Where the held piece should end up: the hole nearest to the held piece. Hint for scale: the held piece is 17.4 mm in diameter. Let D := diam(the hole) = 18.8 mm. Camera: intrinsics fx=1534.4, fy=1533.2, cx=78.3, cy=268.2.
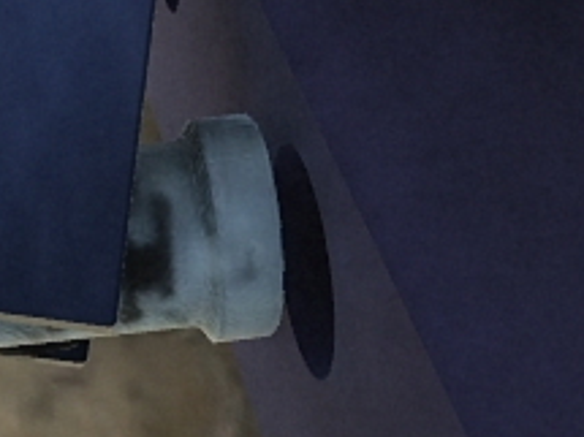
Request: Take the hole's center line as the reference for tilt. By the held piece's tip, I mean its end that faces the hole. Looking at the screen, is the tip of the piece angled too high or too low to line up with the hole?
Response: Too low
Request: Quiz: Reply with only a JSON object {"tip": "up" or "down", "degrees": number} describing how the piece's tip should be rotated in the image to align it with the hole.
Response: {"tip": "up", "degrees": 2}
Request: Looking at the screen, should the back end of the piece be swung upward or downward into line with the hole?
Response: downward
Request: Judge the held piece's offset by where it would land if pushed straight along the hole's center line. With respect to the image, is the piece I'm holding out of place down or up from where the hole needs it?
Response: up
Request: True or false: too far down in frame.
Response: False
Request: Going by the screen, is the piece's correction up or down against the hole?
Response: The correction is down on the screen.
